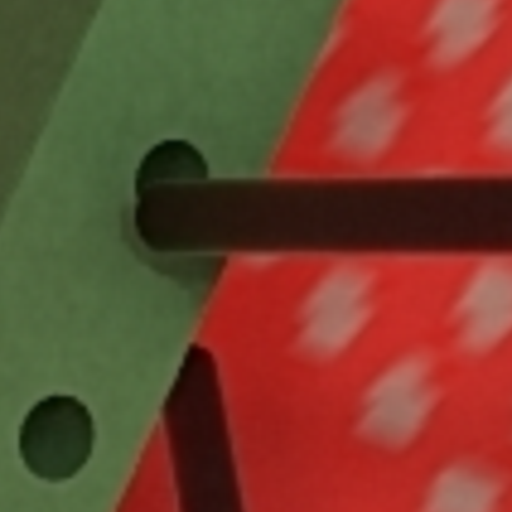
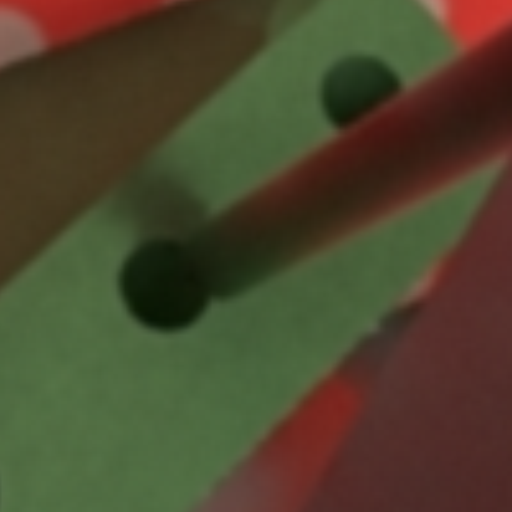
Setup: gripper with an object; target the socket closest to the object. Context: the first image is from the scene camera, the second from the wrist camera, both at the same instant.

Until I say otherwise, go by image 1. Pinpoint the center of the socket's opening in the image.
[172, 183]
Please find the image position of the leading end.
[164, 216]
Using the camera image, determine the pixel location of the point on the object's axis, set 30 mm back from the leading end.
[409, 215]
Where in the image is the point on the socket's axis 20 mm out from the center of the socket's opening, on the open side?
[325, 214]
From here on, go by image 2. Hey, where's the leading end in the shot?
[219, 260]
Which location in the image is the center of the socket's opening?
[165, 285]
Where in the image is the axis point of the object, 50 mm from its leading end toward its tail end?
[468, 114]
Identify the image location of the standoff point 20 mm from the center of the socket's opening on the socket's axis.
[260, 209]
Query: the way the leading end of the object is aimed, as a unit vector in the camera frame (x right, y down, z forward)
[-0.29, 0.18, 0.94]
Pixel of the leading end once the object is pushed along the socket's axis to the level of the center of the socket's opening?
[206, 270]
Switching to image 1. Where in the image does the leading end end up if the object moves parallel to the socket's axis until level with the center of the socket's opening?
[143, 212]
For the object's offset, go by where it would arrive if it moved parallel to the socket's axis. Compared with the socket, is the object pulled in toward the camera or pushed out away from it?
Pulled in
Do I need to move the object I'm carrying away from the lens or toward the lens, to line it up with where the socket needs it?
I need to move it away from the lens.
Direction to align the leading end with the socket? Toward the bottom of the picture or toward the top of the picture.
up
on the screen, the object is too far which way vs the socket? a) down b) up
a
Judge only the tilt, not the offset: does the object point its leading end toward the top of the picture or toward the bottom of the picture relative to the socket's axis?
down
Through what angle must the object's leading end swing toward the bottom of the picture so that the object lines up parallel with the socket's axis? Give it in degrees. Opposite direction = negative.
-7
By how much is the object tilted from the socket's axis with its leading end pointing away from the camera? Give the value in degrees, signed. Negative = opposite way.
0
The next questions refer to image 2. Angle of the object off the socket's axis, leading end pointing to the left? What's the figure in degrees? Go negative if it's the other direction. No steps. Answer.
-3
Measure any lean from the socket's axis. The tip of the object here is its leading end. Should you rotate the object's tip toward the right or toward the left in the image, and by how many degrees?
Toward the left, 3°
